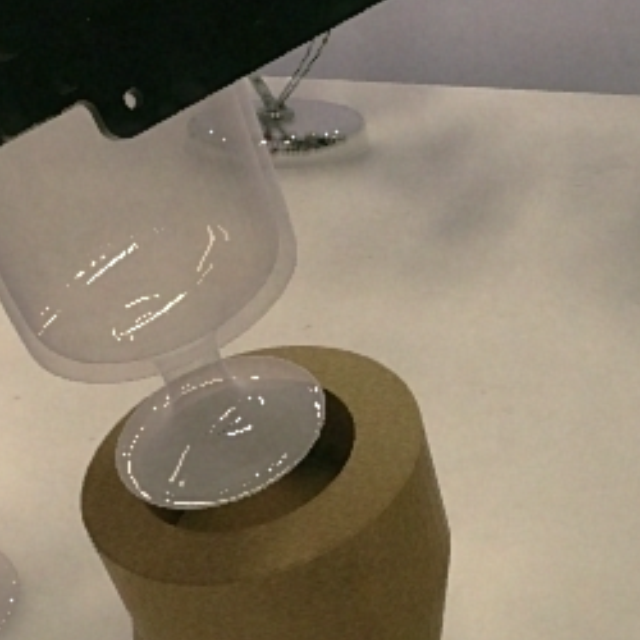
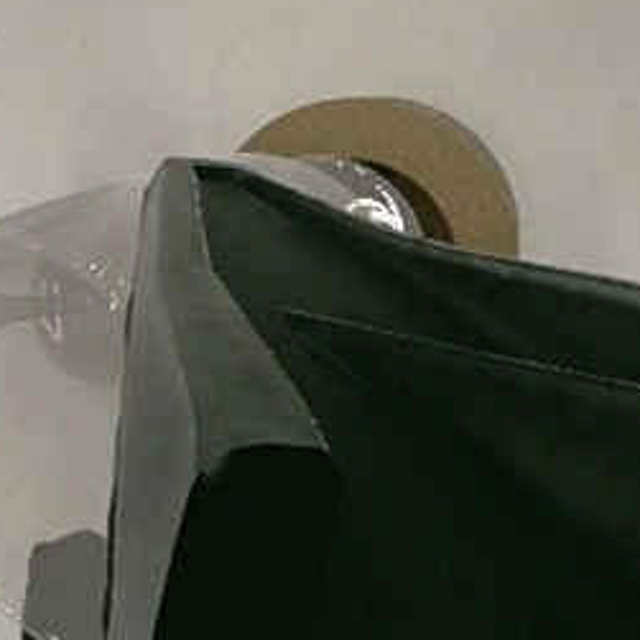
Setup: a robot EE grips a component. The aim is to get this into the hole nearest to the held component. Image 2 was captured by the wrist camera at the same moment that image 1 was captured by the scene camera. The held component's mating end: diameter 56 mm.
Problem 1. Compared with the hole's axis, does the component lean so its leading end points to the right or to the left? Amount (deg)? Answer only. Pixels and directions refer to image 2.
1 deg right
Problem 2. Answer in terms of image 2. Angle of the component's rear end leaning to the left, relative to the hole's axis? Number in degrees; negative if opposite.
1
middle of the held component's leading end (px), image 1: (220, 434)
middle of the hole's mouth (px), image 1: (242, 450)
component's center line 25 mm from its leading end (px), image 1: (188, 358)
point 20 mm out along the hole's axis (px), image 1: (219, 389)
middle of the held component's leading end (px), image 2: (324, 258)
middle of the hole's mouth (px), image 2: (351, 264)
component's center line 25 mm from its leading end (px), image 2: (291, 286)
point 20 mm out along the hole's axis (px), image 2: (331, 285)
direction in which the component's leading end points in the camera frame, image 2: [0.27, -0.30, 0.91]
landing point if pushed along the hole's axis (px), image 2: (327, 256)
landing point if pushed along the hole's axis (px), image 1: (223, 442)
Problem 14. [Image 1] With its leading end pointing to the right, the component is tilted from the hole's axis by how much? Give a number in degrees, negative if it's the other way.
1
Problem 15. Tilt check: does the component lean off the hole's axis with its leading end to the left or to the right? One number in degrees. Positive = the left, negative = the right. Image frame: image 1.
-1
